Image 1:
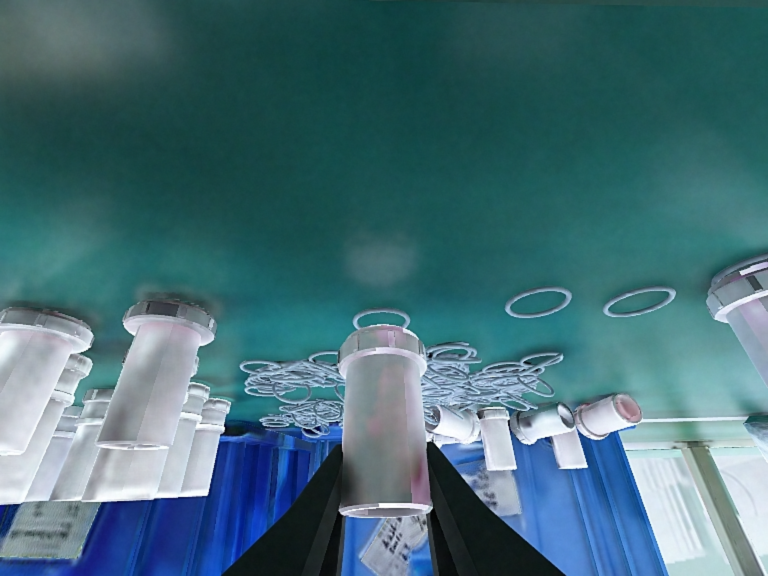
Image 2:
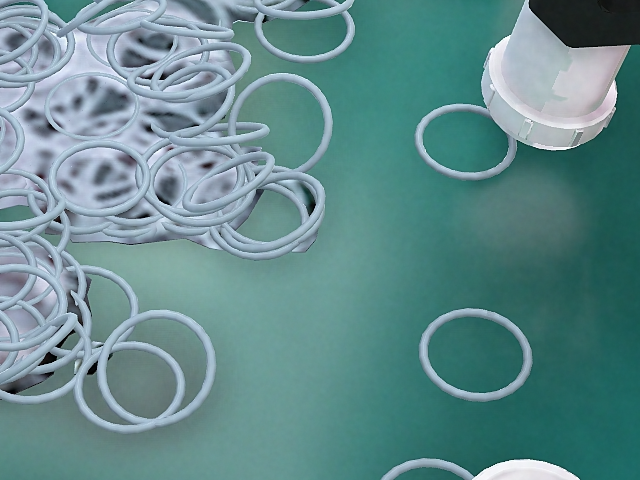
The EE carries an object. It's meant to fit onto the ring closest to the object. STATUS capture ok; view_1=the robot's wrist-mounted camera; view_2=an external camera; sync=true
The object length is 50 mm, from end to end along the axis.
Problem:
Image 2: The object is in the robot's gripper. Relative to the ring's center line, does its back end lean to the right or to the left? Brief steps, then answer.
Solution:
Leading end at (540,107)
10 mm back along its center line: (553,77)
If it were straight, that would be at (546,76)
The difference has a component of 7.0 px to the right
At about 4.51 px/mm, that's 7.0 / 4.51 = 1.6 mm
Its back end leans asin(1.6 / 10) = 9° that way, so its leading end points to the left
Answer: right
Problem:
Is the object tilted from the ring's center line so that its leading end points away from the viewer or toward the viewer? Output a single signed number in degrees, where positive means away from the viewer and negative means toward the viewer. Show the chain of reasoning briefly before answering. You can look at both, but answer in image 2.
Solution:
If it were straight, the object would be seen about 46° from end-on
It's seen about 46° from end-on
Its back end leans 46 - 46 = 0°
Answer: 0
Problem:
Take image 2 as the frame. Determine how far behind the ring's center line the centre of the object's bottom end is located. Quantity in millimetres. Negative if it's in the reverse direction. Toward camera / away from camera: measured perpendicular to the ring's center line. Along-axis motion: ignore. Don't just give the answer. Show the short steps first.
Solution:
Image 2: leading end at (540,107), ring at (466,138)
Image 1: leading end at (382,343), ring at (381,323)
Let g be the gap along the axis, d the offset away from image 2's camera, and s the offset to the right in image 2
s ≈ 15.4 mm
In image 2 it looks 9.7 mm out along the axis: 0.7 g + 0.72 d - 0.02 s = 9.7
In image 1 it looks 0.1 mm across the axis (right is positive): -1.0 d - 0.04 s = 0.1
Solving: g = 15.0 mm, d = -0.7 mm
Answer: -0.7
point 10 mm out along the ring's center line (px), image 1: (381,346)
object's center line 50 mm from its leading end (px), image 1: (385,511)
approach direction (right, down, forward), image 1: [-0.03, -0.86, 0.51]
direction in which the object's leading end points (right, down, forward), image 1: [-0.02, -0.77, 0.64]
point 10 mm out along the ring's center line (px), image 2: (471,109)
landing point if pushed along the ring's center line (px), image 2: (530,152)
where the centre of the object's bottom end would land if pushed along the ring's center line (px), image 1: (381,306)
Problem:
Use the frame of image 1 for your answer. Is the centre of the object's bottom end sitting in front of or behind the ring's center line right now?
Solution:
in front
